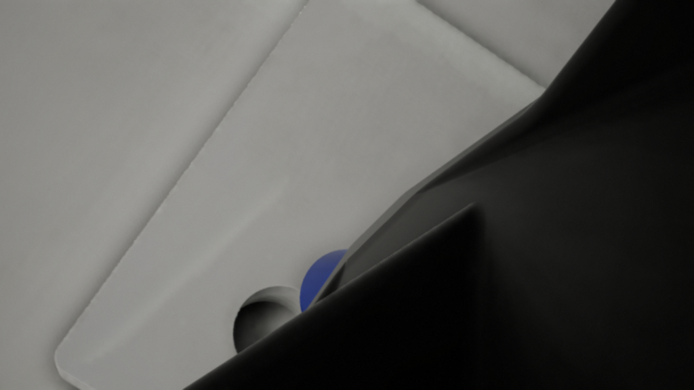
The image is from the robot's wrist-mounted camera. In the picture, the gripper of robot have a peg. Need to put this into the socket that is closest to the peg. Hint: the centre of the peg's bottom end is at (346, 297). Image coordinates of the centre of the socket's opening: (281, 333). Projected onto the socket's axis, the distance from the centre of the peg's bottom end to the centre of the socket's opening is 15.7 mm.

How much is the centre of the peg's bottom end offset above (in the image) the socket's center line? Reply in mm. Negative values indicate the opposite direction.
3.7

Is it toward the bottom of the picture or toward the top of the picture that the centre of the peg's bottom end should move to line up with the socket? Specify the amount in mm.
Down, 3.7 mm

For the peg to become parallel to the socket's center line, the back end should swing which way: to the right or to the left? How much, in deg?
0 deg

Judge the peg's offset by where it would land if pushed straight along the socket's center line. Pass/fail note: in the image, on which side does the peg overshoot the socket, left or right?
Right

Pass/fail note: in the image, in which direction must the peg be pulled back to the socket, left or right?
Left

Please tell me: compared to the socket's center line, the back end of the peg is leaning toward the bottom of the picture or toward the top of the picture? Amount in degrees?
Down, 14 deg

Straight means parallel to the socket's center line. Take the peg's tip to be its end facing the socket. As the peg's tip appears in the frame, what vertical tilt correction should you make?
Tip tilted down
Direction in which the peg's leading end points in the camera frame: [-0.29, 0.10, 0.95]
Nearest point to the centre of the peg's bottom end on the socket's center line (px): (304, 317)
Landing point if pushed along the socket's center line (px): (319, 315)
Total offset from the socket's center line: 7.9 mm
